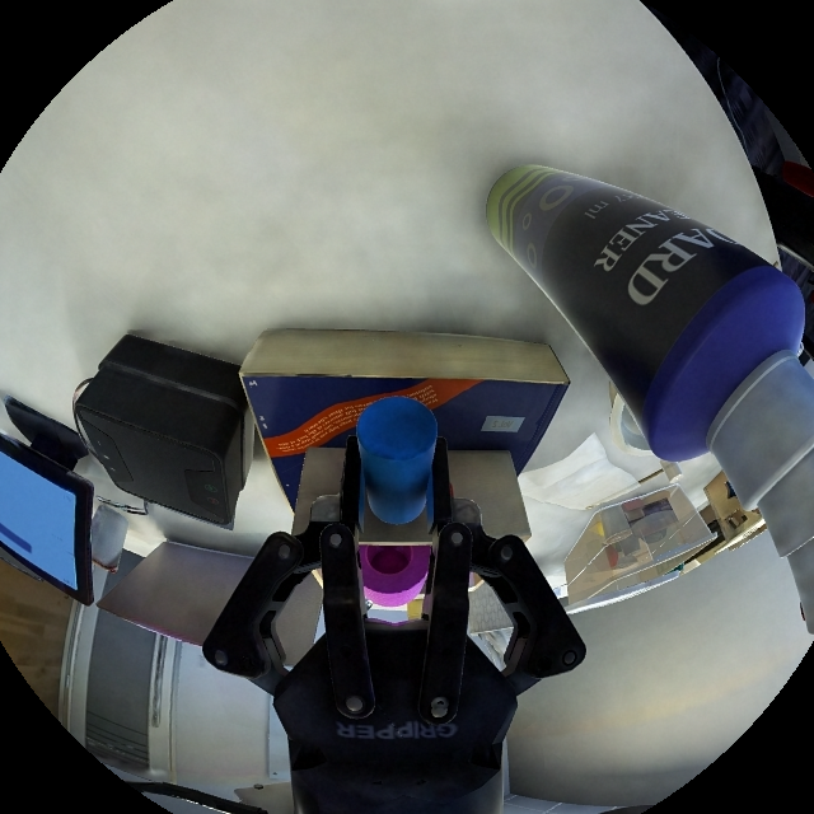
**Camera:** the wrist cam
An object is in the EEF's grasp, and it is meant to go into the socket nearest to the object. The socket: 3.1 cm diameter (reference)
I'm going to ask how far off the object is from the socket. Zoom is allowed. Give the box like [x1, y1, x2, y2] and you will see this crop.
[280, 390, 520, 630]
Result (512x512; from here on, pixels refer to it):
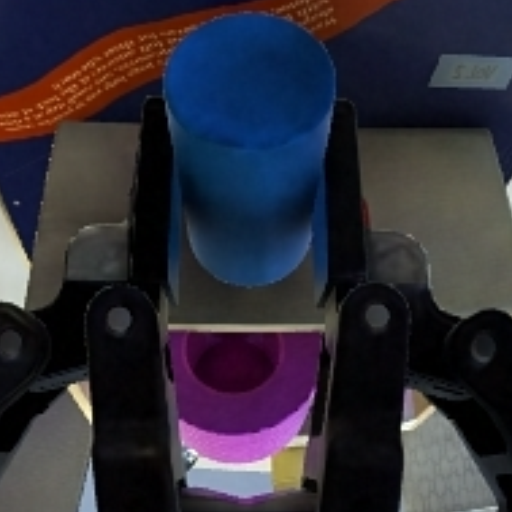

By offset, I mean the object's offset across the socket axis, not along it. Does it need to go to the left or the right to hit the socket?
left

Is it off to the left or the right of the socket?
right

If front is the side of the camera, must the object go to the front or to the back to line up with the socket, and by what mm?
To the front, 4.8 mm.

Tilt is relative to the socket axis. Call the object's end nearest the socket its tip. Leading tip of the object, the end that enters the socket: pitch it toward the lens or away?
Toward the lens
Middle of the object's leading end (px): (250, 230)
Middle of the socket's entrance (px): (233, 348)
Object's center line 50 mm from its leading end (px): (248, 108)
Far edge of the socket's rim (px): (232, 305)
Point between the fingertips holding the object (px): (248, 114)
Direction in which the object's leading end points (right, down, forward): [-0.02, 0.66, 0.75]

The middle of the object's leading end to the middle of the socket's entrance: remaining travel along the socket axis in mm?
Can't tell exactly at this size: roughly 58 to 82 mm. A closer look would help.
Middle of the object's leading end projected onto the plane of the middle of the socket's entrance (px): (249, 334)
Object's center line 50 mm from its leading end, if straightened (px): (252, 96)
